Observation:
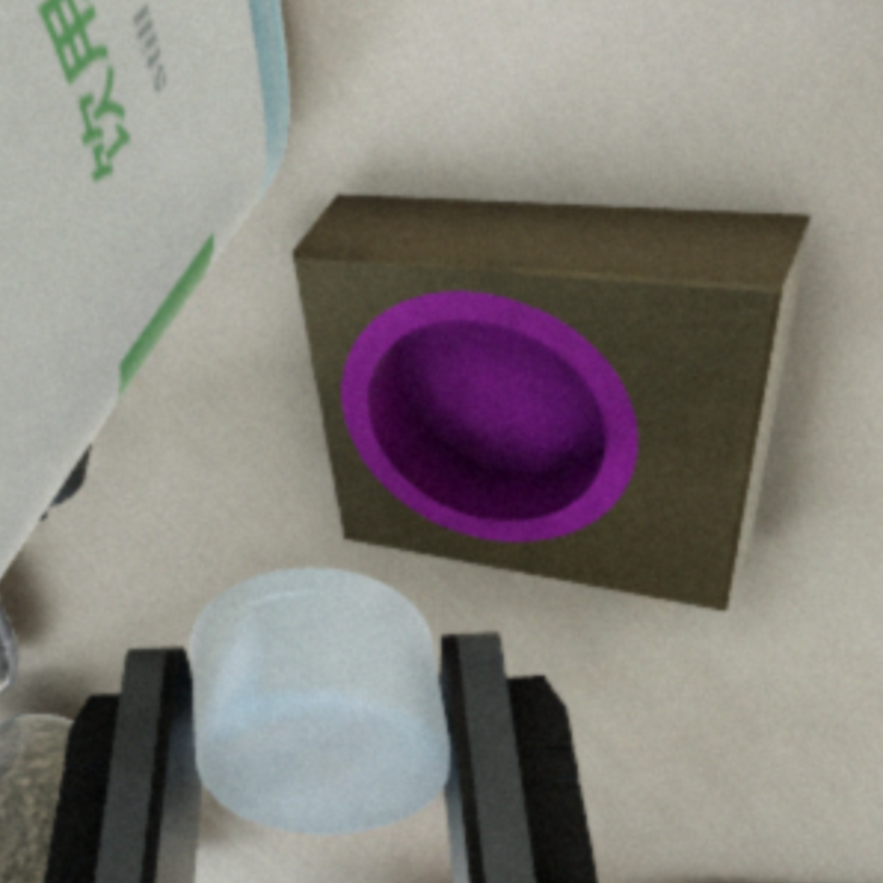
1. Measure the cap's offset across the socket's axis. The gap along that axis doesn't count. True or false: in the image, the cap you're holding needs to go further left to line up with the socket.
False
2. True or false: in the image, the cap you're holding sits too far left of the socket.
True
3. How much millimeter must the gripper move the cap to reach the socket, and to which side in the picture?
5.2 mm to the right
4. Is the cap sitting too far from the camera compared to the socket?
Yes
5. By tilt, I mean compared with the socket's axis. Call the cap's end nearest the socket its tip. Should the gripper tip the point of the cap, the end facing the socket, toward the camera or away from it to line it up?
Toward the camera
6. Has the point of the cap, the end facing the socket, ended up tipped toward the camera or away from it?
Away from it
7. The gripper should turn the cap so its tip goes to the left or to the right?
So the tip goes to the right.
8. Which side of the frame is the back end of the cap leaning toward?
Right
